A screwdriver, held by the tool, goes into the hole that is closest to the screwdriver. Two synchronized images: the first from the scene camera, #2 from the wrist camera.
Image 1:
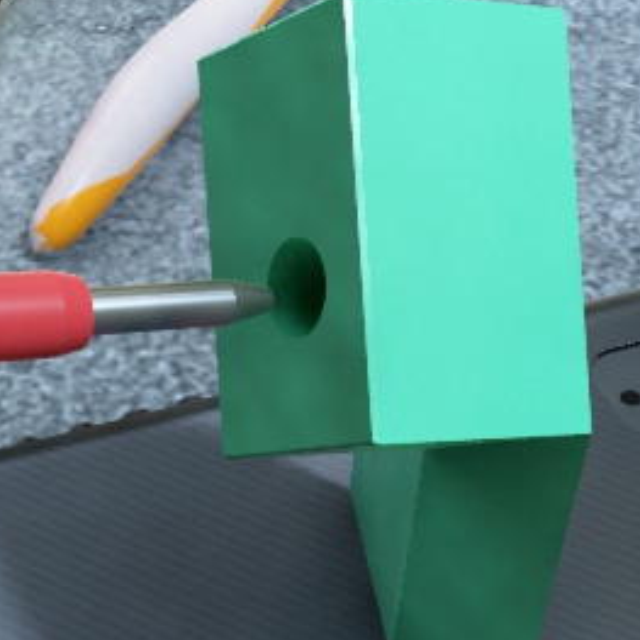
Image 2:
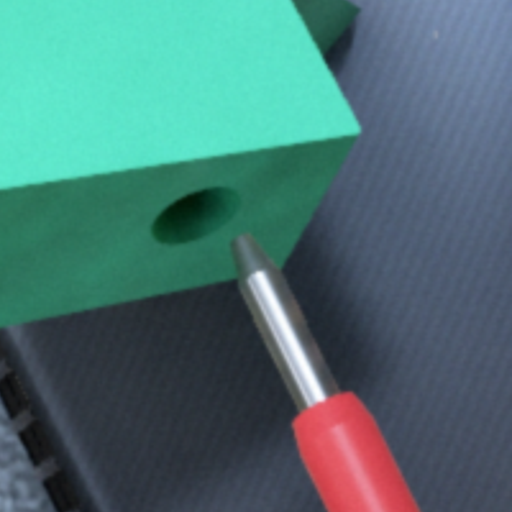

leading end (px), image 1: [268, 299]
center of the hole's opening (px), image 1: [295, 288]
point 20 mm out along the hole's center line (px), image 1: [80, 287]
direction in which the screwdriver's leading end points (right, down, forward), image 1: [0.90, -0.11, 0.42]
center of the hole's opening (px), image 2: [196, 216]
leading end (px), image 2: [239, 239]
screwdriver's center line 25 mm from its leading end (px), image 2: [368, 501]
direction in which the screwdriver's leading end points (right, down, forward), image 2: [-0.45, -0.85, 0.28]
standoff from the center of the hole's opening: 4.6 mm
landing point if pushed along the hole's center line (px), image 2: [218, 195]
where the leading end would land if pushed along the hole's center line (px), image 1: [316, 299]

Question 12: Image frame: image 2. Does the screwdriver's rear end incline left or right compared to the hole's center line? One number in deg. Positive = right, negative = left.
0

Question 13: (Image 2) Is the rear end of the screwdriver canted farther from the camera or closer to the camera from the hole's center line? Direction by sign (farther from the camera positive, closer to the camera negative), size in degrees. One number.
5

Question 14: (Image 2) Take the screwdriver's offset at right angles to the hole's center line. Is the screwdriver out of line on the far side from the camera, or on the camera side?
On the camera side, 1.7 mm.

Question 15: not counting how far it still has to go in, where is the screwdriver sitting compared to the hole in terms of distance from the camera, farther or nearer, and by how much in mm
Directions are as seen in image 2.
nearer, 1.7 mm

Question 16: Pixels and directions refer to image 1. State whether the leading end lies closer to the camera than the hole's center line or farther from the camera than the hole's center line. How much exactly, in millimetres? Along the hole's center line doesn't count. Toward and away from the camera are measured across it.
closer, 2.8 mm
